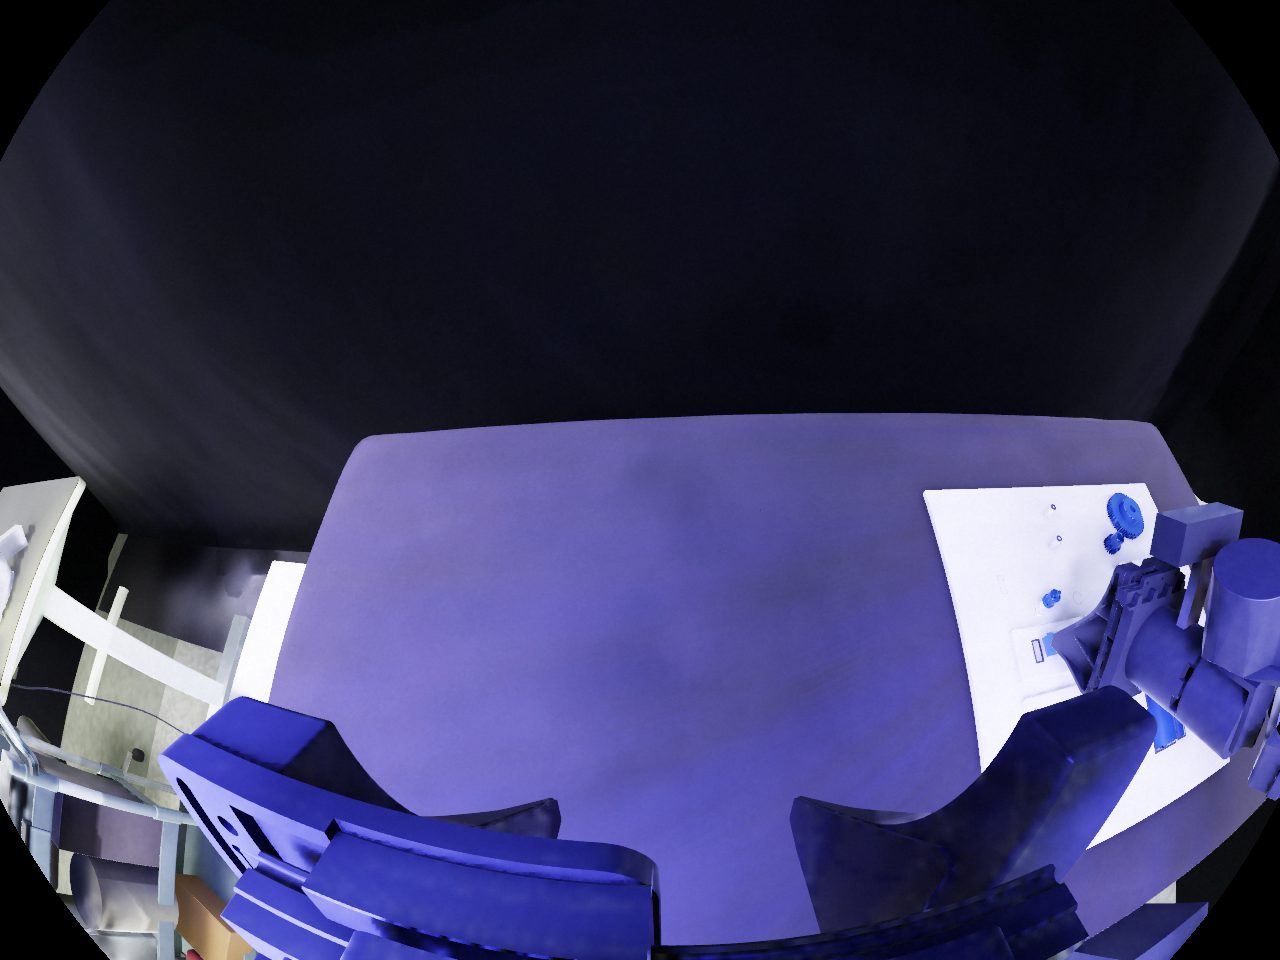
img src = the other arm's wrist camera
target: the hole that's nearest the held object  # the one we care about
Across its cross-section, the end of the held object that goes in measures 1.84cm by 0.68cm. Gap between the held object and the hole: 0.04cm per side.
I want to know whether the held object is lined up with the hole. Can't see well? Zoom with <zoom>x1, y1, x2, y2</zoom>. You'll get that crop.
<zoom>970, 610, 1070, 710</zoom>
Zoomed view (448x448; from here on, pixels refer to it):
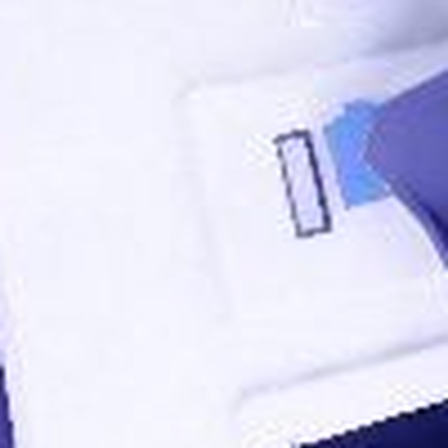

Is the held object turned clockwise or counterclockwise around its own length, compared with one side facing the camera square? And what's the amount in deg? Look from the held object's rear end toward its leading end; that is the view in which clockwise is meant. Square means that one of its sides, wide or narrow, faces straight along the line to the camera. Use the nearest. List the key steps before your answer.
Across its leading end, its midline runs from [332, 123] to [356, 208]
Square to the camera, that would run from [327, 125] to [361, 206]
So it's rolled about 11° clockwise
=> 11° clockwise

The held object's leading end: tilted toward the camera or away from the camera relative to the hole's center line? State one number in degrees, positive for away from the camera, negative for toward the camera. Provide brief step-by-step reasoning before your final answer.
Leading end at [344, 166]
10 mm back along its center line: [373, 148]
If it were straight, that would be at [372, 148]
The difference has a component of 0.3 px away from the camera
At about 3.6 px/mm, that's 0.3 / 3.6 = 0.1 mm
Its rear end leans asin(0.1 / 10) = 1° that way, so its leading end points toward the camera
=> -1

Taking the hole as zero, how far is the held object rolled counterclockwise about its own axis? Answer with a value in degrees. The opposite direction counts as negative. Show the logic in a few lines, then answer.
Across its leading end, its midline runs from [332, 123] to [356, 208]
Matched to the hole, that would run from [334, 123] to [354, 209]
So it's rolled about 3° counterclockwise
=> +3

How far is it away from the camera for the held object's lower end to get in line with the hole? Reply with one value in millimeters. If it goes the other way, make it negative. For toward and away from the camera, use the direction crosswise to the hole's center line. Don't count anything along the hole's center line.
-0.9

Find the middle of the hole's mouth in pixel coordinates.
[303, 183]

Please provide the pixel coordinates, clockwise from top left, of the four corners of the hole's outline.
[280, 141], [305, 136], [326, 224], [300, 230]

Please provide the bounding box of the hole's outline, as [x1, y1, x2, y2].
[280, 136, 326, 230]

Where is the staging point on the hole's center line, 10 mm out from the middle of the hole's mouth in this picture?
[330, 166]

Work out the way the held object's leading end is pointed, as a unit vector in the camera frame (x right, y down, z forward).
[0.08, 0.59, 0.80]

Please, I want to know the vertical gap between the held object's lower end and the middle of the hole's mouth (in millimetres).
13.0

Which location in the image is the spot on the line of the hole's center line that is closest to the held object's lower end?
[339, 161]

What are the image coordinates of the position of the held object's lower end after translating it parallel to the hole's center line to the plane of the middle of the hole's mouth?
[309, 187]
